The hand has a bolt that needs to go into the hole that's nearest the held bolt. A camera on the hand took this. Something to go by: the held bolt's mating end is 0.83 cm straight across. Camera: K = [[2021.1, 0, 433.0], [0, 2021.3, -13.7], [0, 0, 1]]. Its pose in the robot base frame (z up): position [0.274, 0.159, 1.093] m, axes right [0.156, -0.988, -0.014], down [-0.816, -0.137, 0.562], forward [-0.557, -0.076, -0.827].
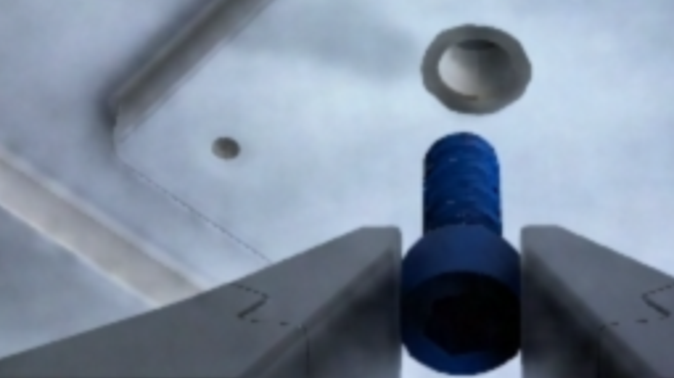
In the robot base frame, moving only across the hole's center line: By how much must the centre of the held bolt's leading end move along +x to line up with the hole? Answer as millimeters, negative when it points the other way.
1
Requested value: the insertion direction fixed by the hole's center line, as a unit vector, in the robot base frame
[0.00, 0.00, -1.00]
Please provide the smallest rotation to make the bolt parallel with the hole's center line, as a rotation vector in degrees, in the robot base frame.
[1, -7, 0]
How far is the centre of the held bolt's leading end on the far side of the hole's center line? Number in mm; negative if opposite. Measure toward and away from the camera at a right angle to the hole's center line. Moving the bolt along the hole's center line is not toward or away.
0
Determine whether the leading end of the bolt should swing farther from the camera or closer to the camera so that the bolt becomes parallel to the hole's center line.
closer
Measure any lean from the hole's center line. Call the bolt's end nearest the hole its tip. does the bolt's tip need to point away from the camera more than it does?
no
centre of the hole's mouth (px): [476, 70]
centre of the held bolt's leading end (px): [461, 164]
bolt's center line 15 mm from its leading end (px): [461, 244]
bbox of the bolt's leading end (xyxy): [423, 132, 499, 196]
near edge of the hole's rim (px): [476, 39]
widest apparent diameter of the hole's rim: 76 px
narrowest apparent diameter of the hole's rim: 61 px
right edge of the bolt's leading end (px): [500, 164]
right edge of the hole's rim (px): [514, 70]
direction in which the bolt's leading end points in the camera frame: [0.01, -0.46, 0.89]
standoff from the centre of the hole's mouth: 17 mm
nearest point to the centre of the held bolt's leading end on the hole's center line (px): [476, 161]
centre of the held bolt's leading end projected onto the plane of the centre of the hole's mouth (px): [462, 73]
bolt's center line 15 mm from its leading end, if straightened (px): [461, 257]
